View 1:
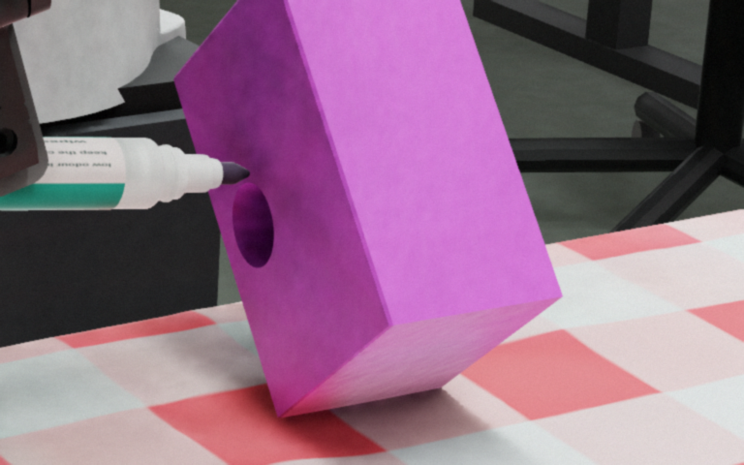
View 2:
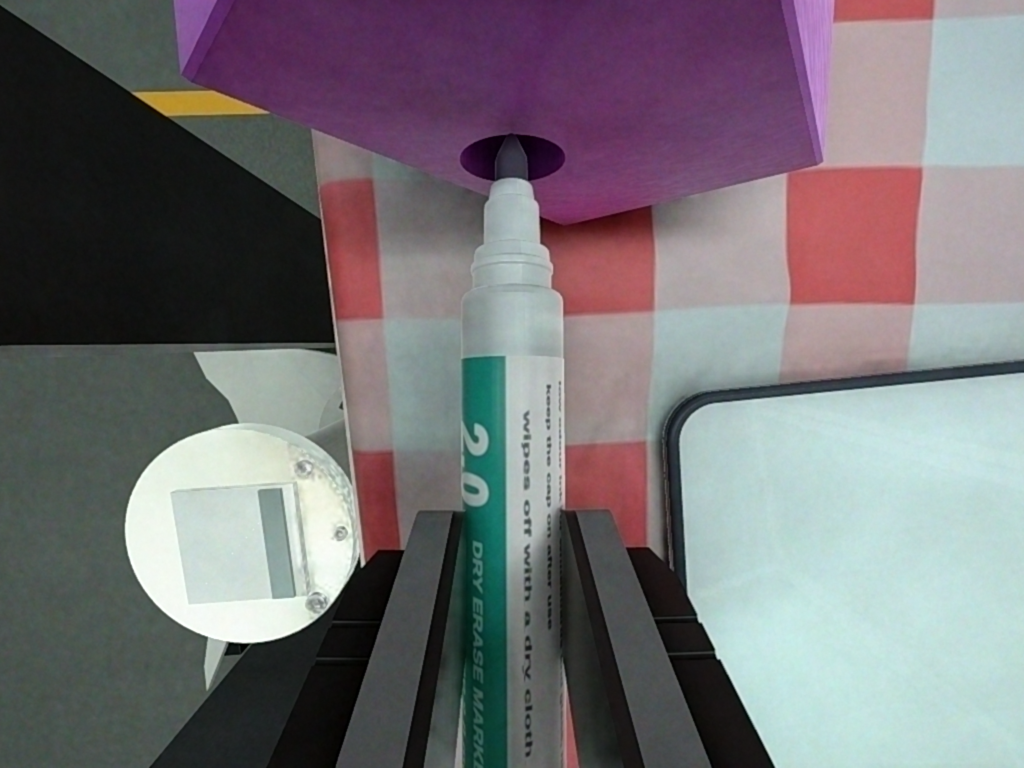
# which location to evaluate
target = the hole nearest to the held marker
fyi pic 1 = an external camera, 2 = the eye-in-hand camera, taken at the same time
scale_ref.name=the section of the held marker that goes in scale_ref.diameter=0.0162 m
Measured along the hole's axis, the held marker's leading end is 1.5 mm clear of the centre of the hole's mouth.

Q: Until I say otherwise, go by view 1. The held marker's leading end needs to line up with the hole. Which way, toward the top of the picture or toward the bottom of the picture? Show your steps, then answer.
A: Leading end at (248, 173), hole at (252, 225)
Gap along the axis ≈ 1.5 mm
Pushed straight in, it lands at (254, 172)
Its miss has a component of 51.9 px toward the top of the picture
Scale that way ≈ 4.26 px/mm
Offset = 51.9 / 4.26 = 12.2 mm
=> Down
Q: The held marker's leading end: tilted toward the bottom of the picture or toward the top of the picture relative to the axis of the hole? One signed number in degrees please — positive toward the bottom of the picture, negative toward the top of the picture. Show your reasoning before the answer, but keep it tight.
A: Leading end at (248, 173)
30 mm back along its center line: (133, 173)
If it were straight, that would be at (132, 188)
The difference has a component of 14.7 px toward the top of the picture
At about 4.4 px/mm, that's 14.7 / 4.4 = 3.3 mm
Its back end leans asin(3.3 / 30) = 6° that way, so its leading end points toward the bottom of the picture
=> +6
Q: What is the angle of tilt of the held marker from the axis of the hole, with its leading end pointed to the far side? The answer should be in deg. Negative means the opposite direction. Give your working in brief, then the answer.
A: Leading end at (248, 173)
30 mm back along its center line: (133, 173)
If it were straight, that would be at (132, 188)
The difference has a component of 1.9 px to the near side
At about 1.88 px/mm, that's 1.9 / 1.88 = 1.0 mm
Its back end leans asin(1.0 / 30) = 2° that way, so its leading end points to the far side
=> +2
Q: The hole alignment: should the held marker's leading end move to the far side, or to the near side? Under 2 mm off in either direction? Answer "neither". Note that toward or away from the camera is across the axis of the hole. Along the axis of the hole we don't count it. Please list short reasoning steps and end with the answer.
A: View 1: leading end at (248, 173), hole at (252, 225)
View 2: leading end at (511, 135), hole at (512, 161)
Let g be the gap along the axis, d the offset away from view 1's camera, and s the offset downward in view 1
s ≈ -12.2 mm
In view 1 it looks -0.8 mm out along the axis: 0.89 g + 0.47 d + 0.01 s = -0.8
In view 2 it looks -0.1 mm across the axis (right is positive): -0.94 d + 0.35 s = -0.1
Solving: g = 1.6 mm, d = -4.4 mm
=> Far side
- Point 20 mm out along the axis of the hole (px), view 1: (177, 236)
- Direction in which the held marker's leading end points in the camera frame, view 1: [0.84, -0.01, 0.53]
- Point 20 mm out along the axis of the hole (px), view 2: (513, 267)
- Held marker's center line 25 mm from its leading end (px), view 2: (512, 290)
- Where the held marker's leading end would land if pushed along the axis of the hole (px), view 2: (511, 125)
